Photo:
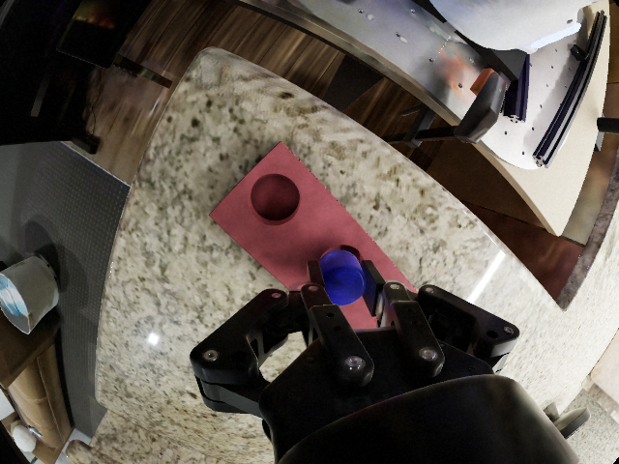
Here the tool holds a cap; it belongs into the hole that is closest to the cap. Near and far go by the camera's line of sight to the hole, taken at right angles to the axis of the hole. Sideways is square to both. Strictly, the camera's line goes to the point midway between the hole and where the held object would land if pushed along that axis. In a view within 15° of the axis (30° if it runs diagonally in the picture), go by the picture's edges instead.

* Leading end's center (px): (337,269)
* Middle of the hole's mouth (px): (341,267)
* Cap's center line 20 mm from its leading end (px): (342,285)
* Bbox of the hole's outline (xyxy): [317, 244, 364, 288]
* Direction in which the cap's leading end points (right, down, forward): [-0.06, -0.36, 0.93]
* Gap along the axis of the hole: 8 mm
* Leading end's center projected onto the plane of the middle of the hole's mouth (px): (335,265)
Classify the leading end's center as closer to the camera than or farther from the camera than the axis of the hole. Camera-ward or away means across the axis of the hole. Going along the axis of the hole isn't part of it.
Closer
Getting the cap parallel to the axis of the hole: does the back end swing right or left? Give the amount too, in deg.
Right, 2 degrees
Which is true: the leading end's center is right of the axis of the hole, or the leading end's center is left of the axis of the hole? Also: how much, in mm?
Left, 3 mm
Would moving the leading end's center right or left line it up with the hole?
Right
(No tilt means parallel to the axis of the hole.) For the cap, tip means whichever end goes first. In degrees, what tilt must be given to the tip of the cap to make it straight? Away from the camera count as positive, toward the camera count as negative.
+4°
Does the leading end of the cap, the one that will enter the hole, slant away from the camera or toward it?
toward
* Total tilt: 5 degrees
